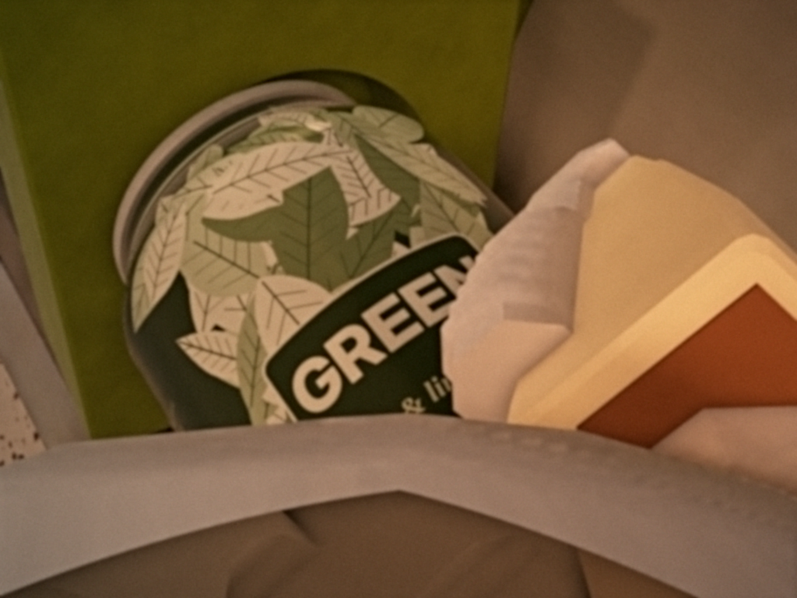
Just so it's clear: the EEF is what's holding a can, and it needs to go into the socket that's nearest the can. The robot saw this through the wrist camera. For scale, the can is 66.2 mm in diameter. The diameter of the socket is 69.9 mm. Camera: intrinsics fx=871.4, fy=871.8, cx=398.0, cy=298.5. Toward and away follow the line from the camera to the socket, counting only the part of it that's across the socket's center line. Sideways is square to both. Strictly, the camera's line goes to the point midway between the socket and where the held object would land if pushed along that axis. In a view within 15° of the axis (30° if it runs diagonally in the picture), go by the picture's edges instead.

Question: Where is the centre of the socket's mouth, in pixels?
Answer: [296, 223]
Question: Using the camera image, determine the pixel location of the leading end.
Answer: [251, 203]
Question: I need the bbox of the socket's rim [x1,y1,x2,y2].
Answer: [134, 68, 434, 352]
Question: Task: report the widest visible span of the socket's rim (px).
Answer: 329 px
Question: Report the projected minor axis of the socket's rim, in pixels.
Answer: 249 px
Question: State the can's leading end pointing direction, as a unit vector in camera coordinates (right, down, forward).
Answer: [-0.57, -0.68, 0.47]
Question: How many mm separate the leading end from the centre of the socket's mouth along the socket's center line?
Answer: 10.4 mm
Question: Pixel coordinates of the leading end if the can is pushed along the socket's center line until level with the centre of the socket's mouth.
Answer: [230, 176]
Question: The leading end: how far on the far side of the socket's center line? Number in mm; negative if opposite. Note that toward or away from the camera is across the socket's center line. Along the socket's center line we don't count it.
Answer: -20.5
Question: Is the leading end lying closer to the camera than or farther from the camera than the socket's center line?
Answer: closer
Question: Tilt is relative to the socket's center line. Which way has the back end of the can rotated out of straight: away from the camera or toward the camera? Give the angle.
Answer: Away from the camera, 12°
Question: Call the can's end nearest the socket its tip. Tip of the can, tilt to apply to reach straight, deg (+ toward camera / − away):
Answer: -12°
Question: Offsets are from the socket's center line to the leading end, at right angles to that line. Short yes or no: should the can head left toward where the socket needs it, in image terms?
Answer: No
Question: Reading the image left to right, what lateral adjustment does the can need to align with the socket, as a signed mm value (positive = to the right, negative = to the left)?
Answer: +4.6 mm
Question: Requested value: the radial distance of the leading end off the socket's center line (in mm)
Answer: 21.0 mm
